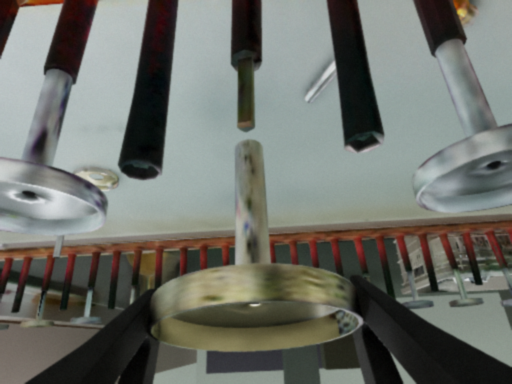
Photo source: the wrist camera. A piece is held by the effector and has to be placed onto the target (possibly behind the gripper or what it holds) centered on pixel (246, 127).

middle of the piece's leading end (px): (248, 149)
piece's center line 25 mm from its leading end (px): (250, 196)
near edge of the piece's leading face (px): (248, 139)
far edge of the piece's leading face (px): (249, 158)
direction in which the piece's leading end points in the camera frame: [-0.04, -0.82, 0.57]
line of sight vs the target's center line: 54.2°
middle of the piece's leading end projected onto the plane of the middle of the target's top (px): (247, 126)
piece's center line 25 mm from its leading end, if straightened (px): (251, 201)
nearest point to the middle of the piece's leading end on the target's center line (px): (247, 149)

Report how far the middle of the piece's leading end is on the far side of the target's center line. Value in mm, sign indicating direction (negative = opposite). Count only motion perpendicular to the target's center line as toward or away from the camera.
-0.3

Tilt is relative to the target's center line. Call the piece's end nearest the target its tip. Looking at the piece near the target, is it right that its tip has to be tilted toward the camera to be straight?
Yes

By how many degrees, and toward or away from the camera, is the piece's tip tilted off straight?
10.3 degrees, away from the camera.

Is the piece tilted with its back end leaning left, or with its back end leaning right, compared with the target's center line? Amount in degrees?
0.2° left

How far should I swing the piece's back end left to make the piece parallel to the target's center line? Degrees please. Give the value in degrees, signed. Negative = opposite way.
-0.2
